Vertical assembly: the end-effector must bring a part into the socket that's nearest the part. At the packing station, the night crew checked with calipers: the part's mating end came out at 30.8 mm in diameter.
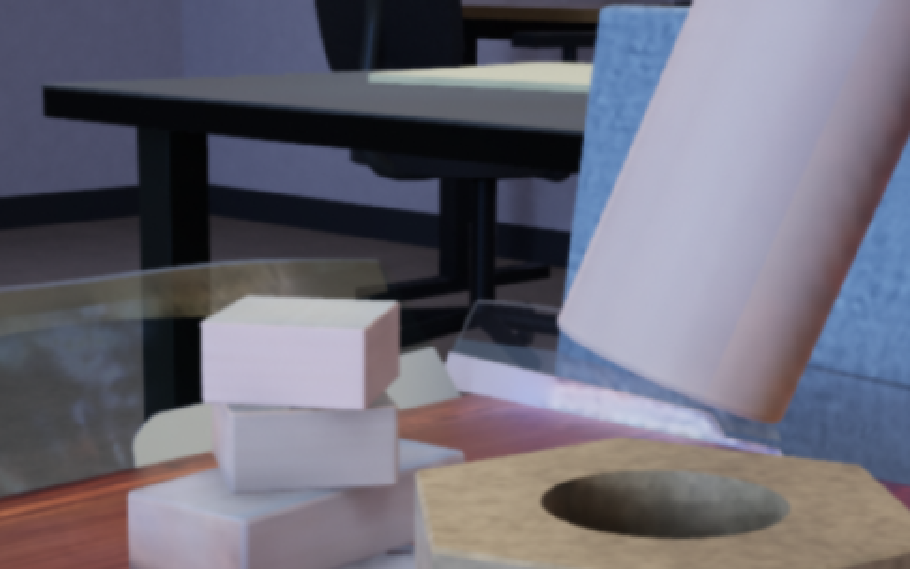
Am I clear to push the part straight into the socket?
No. Swing the part's tail end 22 degrees left and 5 degrees closer to the camera, pivoting on its lower end. Then slide it straight in.
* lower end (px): [667, 374]
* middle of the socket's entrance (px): [665, 502]
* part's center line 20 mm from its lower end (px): [733, 224]
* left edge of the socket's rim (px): [539, 498]
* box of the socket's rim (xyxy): [542, 470, 790, 538]
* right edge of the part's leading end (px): [779, 423]
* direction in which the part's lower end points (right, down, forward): [-0.39, 0.91, 0.14]
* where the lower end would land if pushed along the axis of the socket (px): [663, 502]
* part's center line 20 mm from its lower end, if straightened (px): [672, 212]
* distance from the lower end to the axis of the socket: 0 mm
